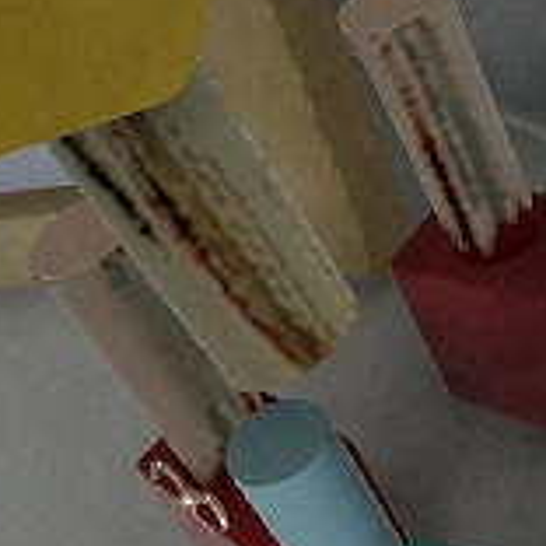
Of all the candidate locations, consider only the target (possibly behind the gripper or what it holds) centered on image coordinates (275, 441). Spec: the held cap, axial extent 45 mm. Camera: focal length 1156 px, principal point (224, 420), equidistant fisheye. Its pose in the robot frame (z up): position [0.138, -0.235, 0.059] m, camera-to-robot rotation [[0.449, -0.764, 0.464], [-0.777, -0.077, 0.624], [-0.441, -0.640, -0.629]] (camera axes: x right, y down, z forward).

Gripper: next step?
Tilt the held cap's tail end 4 deg right and 12 deg closer to the camera, pivoting on its leading end. Move the held cap 0.55 cm left and 0.39 cm closer to the camera. Then guide it straight on.
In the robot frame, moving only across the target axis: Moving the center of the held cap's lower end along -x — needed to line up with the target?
yes
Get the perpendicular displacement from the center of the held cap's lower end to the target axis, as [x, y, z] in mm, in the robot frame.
[-6.7, 0.6, 0.0]
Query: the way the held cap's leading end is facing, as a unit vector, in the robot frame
[-0.08, -0.19, -0.98]
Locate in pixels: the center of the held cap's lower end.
(291, 339)
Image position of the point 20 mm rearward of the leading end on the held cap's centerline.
(152, 144)
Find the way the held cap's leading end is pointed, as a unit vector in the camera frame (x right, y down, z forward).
[0.54, 0.71, 0.46]
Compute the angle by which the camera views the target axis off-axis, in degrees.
49 deg
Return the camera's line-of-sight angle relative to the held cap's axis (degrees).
64 deg
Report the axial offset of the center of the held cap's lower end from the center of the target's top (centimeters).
0.51 cm
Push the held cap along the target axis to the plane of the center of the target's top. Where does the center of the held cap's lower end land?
(315, 380)
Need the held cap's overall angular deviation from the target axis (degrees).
12 deg
